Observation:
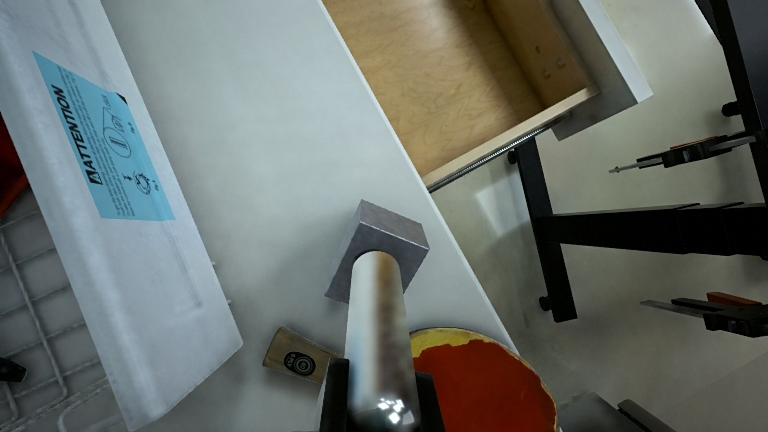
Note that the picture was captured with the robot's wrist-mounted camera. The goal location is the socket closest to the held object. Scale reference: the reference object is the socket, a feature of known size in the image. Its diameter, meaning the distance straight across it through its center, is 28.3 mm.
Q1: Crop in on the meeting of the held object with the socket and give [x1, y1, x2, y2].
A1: [270, 150, 530, 410]
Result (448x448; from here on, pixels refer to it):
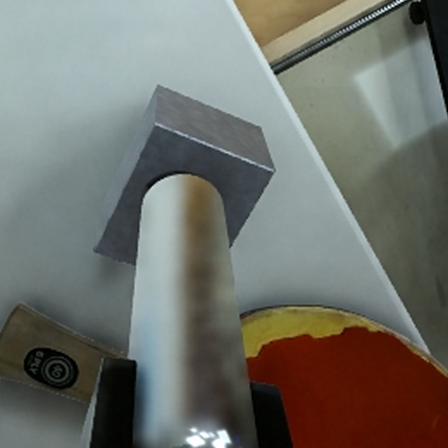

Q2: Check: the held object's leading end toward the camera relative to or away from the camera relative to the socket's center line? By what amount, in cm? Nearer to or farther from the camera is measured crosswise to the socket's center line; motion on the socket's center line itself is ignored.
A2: Toward, 1.18 cm

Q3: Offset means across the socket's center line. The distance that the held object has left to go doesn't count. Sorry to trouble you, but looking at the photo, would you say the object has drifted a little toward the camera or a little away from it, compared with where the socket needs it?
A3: toward

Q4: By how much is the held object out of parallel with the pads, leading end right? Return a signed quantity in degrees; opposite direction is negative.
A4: 0

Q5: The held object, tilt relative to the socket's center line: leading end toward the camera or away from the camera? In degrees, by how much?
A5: Toward, 1°

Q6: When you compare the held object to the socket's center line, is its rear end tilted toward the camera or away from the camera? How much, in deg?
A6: Away, 1°

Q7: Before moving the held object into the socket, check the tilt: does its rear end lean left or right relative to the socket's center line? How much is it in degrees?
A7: 0°

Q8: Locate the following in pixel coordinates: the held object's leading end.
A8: [182, 207]

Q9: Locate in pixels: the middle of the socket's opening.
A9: [177, 205]

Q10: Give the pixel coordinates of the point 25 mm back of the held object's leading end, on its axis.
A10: [184, 257]

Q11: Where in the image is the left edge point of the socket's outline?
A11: [138, 206]

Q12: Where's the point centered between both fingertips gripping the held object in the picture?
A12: [179, 403]

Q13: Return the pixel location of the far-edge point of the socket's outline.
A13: [178, 238]

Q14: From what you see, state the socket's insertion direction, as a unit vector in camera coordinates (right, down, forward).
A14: [-0.04, -0.40, 0.92]

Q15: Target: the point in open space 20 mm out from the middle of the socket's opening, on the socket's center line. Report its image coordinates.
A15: [178, 238]

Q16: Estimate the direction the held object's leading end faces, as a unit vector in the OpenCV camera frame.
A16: [-0.04, -0.41, 0.91]

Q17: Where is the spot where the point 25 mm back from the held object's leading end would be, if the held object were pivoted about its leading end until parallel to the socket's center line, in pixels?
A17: [184, 256]

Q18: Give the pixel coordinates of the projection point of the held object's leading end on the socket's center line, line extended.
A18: [178, 237]

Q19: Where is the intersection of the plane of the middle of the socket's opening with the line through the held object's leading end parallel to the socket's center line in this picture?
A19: [181, 176]

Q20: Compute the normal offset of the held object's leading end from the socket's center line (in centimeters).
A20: 1.19 cm
